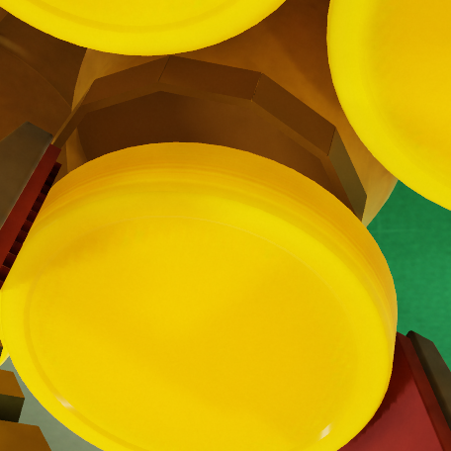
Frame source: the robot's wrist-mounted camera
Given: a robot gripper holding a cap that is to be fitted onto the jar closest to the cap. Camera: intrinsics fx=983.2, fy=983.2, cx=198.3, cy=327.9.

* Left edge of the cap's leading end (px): (17, 248)
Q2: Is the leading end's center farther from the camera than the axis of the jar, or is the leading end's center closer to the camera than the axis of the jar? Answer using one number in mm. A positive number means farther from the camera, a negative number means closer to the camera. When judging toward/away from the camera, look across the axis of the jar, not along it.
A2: 2.8
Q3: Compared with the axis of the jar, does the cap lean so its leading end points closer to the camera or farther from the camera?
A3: Farther
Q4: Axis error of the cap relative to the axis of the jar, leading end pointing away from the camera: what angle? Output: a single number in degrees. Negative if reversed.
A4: 7
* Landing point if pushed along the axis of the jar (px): (223, 247)
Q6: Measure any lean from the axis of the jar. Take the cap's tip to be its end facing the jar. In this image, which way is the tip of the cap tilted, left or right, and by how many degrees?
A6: Left, 3 degrees
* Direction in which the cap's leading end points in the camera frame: [0.17, -0.67, 0.73]
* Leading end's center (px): (201, 309)
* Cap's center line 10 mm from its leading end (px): (189, 353)
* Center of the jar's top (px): (195, 224)
